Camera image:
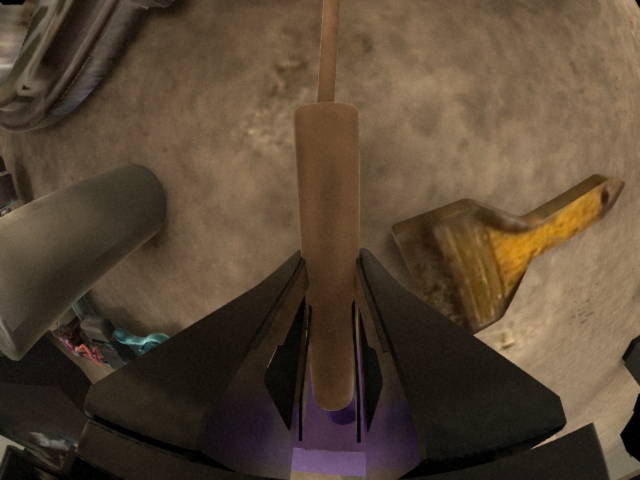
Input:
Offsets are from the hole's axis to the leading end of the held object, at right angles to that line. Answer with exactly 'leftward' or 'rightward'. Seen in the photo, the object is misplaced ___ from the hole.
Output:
leftward
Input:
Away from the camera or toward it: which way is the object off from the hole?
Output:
toward
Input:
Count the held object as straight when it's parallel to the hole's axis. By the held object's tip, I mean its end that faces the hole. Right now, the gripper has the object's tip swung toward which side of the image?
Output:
Left
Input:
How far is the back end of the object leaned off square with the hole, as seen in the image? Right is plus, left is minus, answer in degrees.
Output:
8.0°
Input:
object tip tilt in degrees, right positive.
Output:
-8.0
